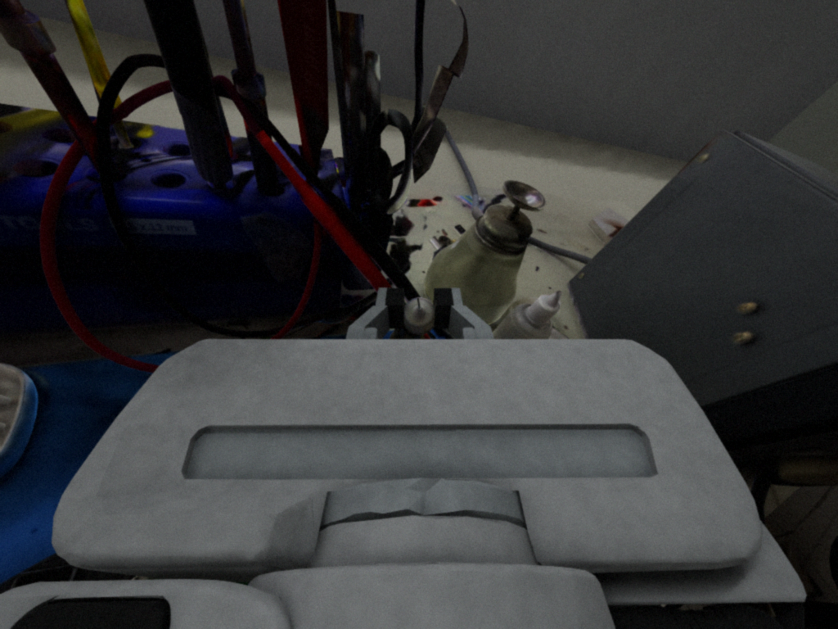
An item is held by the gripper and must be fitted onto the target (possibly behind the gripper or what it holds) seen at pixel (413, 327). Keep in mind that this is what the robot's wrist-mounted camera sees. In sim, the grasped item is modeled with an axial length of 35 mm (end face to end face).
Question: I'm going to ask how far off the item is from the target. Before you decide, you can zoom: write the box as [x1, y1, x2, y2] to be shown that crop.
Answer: [370, 240, 490, 360]
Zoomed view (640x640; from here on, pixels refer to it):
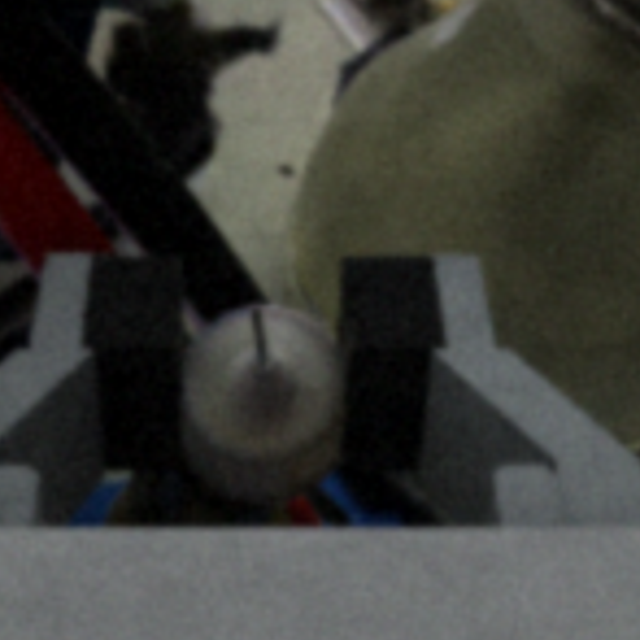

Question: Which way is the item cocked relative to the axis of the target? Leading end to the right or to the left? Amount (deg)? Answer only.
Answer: right, 7 degrees

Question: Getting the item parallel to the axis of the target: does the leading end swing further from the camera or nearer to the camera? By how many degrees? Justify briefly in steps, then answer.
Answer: Leading end at (262, 417)
30 mm back along its center line: (265, 323)
If it were straight, that would be at (345, 236)
The difference has a component of 92.0 px nearer to the camera
At about 7.64 px/mm, that's 92.0 / 7.64 = 12.0 mm
Its back end leans asin(12.0 / 30) = 24° that way, so its leading end points further from the camera
Answer: nearer, 24 degrees

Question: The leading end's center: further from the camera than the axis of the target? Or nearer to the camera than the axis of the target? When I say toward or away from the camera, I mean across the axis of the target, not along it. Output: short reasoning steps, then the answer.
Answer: Leading end at (262, 417), target at (230, 463)
Gap along the axis ≈ 4.9 mm
Pushed straight on, it lands at (250, 442)
Its miss has a component of 27.6 px further from the camera
Scale that way ≈ 7.06 px/mm
Offset = 27.6 / 7.06 = 3.9 mm
Answer: further

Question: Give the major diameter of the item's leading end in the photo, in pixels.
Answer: 178 px

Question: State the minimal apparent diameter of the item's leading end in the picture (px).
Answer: 169 px

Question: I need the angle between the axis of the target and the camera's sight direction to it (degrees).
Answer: 37 degrees

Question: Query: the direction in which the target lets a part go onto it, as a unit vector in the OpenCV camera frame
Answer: [-0.26, 0.59, 0.77]

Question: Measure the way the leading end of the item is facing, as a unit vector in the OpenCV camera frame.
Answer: [-0.01, 0.30, 0.95]

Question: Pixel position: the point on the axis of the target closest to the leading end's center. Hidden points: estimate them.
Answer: (241, 438)
